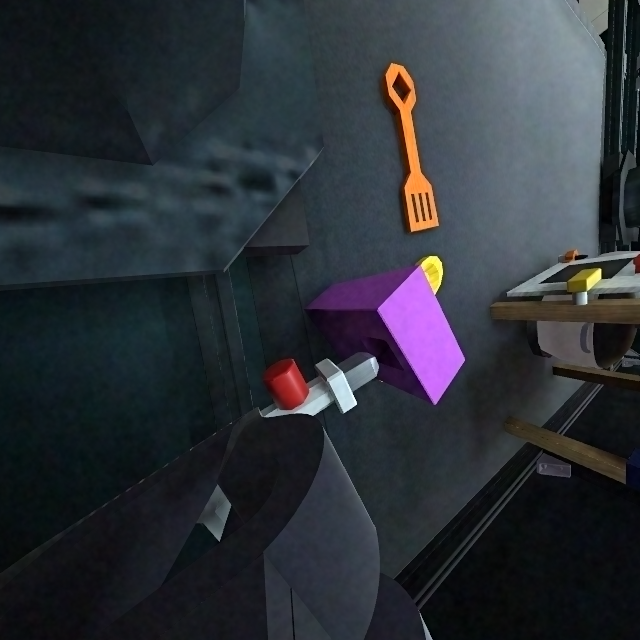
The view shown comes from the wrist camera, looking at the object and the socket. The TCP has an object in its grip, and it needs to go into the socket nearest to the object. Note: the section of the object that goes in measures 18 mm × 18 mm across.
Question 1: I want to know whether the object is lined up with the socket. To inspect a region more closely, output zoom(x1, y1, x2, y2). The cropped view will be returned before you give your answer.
zoom(260, 290, 440, 470)
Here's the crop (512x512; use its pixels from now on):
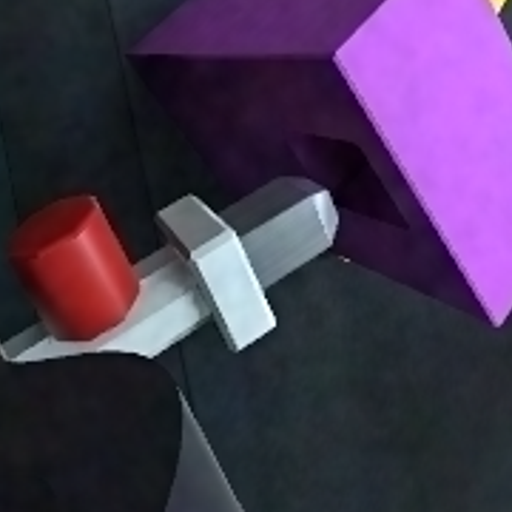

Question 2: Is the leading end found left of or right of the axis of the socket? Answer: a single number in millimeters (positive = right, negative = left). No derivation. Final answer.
0

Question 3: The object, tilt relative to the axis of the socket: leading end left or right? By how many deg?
Right, 15°

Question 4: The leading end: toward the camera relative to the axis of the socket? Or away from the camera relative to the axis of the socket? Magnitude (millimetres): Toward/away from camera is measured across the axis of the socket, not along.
Toward, 3 mm

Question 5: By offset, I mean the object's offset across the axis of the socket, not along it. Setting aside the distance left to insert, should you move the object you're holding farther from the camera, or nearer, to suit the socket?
Farther
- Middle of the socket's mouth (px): x=340, y=176
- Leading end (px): x=323, y=198
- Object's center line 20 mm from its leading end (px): x=222, y=261
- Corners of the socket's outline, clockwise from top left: x=277, y=127, x=357, y=142, x=412, y=231, x=328, y=203
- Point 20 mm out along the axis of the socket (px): x=266, y=261
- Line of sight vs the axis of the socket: 67°
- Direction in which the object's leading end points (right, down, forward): [0.86, -0.45, 0.22]
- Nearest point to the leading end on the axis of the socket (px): x=319, y=201
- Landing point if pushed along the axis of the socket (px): x=345, y=172
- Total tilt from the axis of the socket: 15°
